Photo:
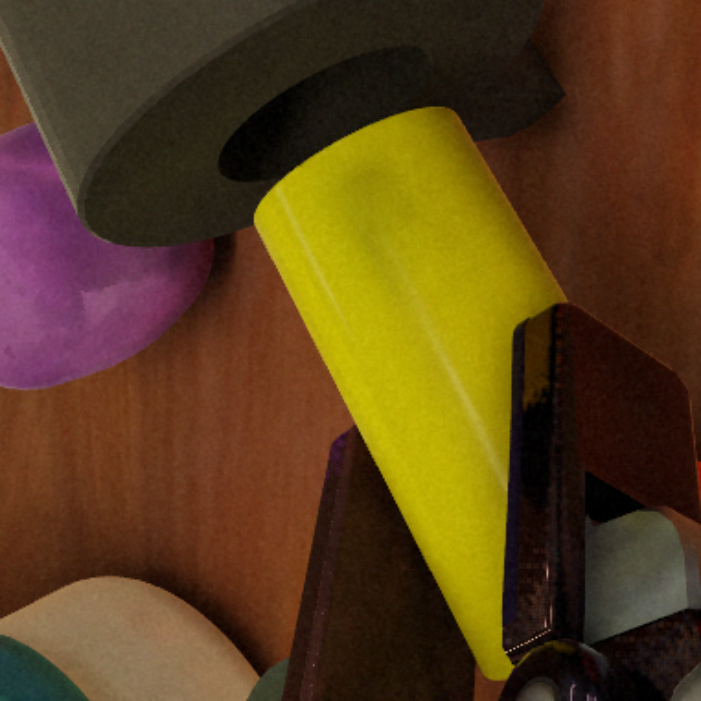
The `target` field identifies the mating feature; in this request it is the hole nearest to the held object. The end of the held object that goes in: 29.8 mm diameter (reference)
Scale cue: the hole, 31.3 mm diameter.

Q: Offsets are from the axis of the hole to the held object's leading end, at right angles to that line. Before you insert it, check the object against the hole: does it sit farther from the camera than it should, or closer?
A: Farther
